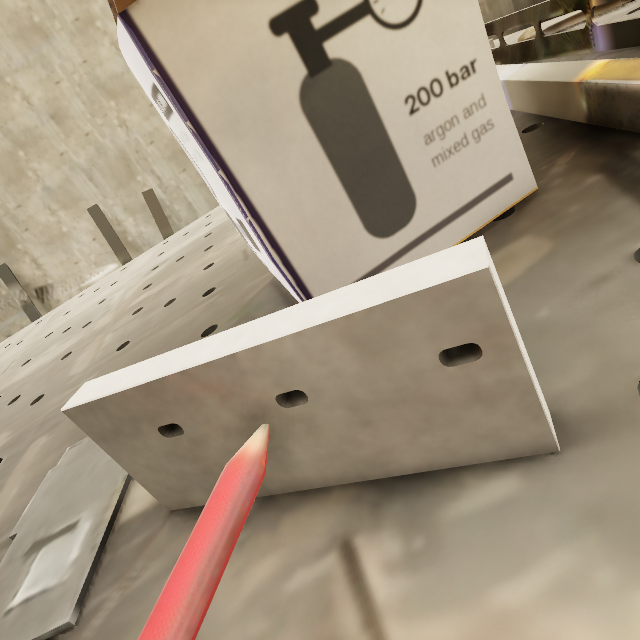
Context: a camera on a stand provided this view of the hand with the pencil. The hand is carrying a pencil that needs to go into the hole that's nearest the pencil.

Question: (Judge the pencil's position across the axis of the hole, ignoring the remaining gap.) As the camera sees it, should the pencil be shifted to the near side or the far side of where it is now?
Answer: the near side
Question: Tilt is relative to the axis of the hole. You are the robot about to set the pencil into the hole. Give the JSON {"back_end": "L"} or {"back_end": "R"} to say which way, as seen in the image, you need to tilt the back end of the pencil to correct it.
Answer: {"back_end": "R"}
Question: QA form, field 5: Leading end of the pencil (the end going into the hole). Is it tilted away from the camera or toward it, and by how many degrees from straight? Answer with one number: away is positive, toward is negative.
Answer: -7°
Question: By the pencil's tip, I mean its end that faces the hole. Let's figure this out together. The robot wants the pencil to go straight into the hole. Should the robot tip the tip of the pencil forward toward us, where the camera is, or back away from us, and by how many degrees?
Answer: Back away from us, 7 degrees.
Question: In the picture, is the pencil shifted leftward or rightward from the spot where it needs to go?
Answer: It's shifted leftward.
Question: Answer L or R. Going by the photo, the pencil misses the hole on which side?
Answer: L
